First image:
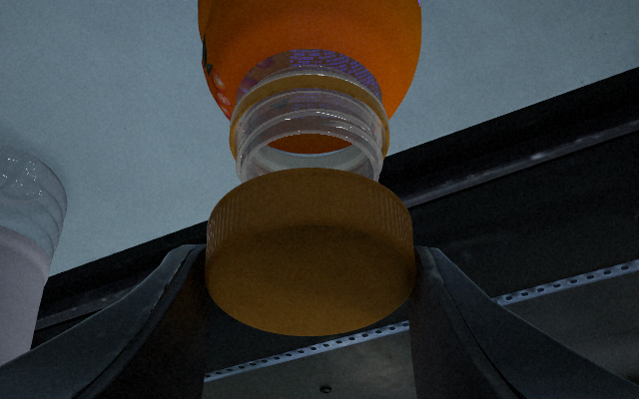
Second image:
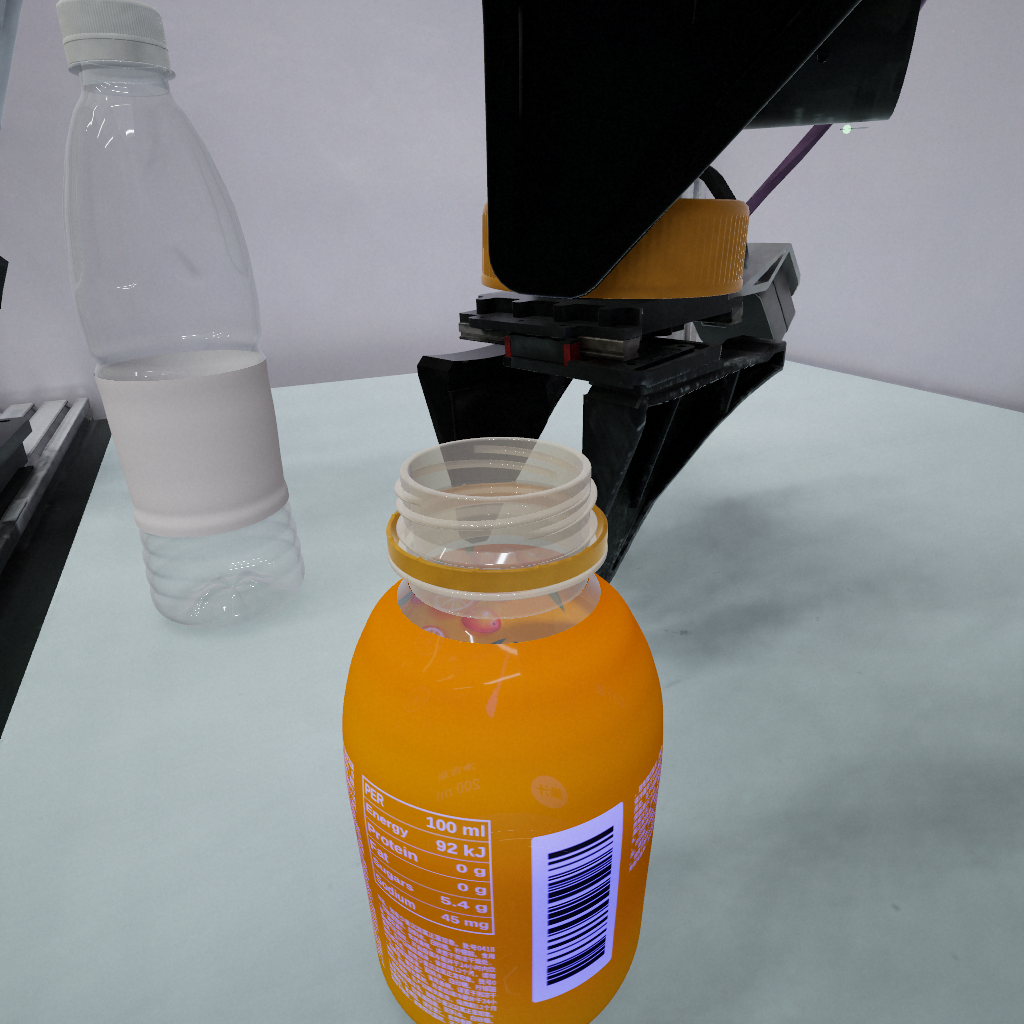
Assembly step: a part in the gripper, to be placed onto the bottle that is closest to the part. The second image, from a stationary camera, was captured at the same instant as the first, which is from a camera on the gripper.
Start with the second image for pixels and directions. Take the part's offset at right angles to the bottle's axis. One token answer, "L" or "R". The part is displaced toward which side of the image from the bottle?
R
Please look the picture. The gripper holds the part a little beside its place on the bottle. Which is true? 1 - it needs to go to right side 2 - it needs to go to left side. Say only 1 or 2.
2
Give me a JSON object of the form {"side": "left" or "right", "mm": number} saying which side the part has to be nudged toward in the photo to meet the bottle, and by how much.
{"side": "left", "mm": 18.6}
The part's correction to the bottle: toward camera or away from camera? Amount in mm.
Away from camera, 1.2 mm.
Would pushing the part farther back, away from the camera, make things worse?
No
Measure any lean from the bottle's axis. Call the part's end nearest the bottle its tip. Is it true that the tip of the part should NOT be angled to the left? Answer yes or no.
yes
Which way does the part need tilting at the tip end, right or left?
Right
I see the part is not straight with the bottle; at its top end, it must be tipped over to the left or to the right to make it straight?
It must be tipped to the left.
